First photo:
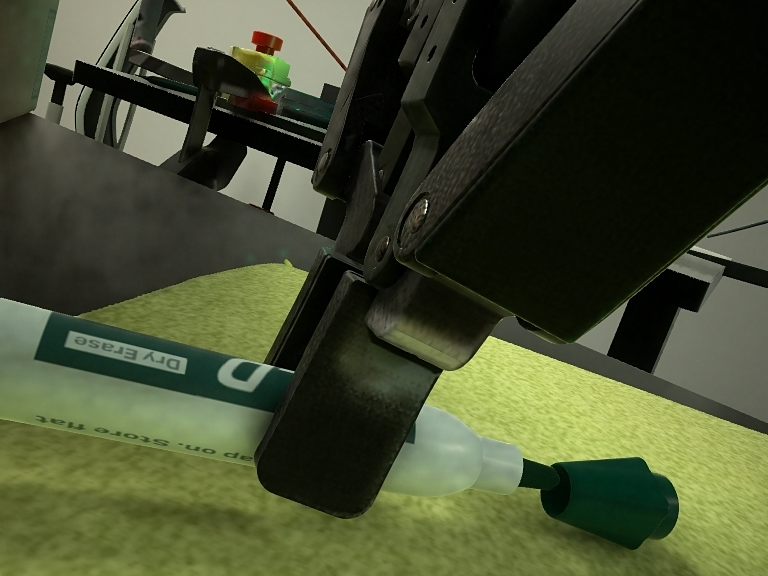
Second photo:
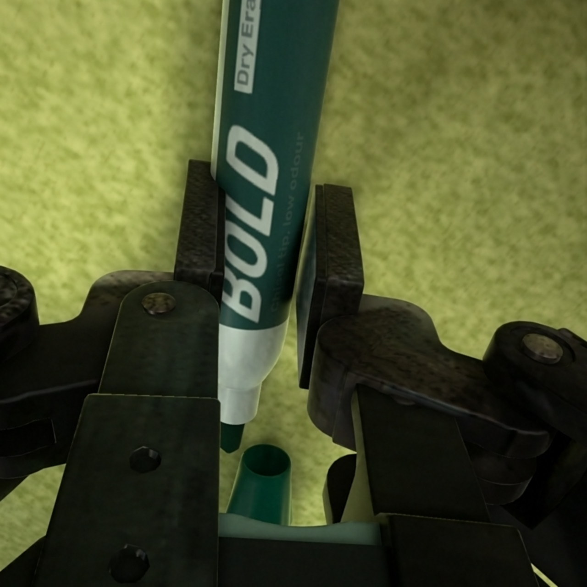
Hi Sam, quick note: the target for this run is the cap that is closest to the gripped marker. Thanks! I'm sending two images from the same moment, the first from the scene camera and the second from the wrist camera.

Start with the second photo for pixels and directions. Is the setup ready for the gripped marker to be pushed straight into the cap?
No. Tilt the gripped marker's back end 3 degrees away from the camera, pivoting on its leading end. Shift the gripped marker 9.0 mm right and 7.9 mm away from the camera. Then slide it straight in.
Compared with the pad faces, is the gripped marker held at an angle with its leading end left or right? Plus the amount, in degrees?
1 degree left
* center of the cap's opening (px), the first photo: x=555, y=490
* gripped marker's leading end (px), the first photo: x=557, y=480
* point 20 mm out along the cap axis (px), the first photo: x=477, y=477
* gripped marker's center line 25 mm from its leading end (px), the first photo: x=452, y=457
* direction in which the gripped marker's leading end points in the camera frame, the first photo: [0.90, 0.27, 0.34]
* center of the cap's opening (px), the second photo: x=266, y=460
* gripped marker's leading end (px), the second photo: x=228, y=451
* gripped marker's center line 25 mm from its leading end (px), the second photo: x=239, y=359
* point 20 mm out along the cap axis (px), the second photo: x=277, y=391
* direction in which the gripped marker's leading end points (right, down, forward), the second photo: [-0.14, 0.87, 0.47]
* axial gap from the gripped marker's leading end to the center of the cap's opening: 8.0 mm
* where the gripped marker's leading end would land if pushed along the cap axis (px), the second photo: x=225, y=478
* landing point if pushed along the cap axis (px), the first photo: x=589, y=485
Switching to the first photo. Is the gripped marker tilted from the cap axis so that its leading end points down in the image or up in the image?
down
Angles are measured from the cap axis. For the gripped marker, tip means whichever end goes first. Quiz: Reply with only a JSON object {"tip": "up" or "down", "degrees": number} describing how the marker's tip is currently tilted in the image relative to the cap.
{"tip": "down", "degrees": 2}
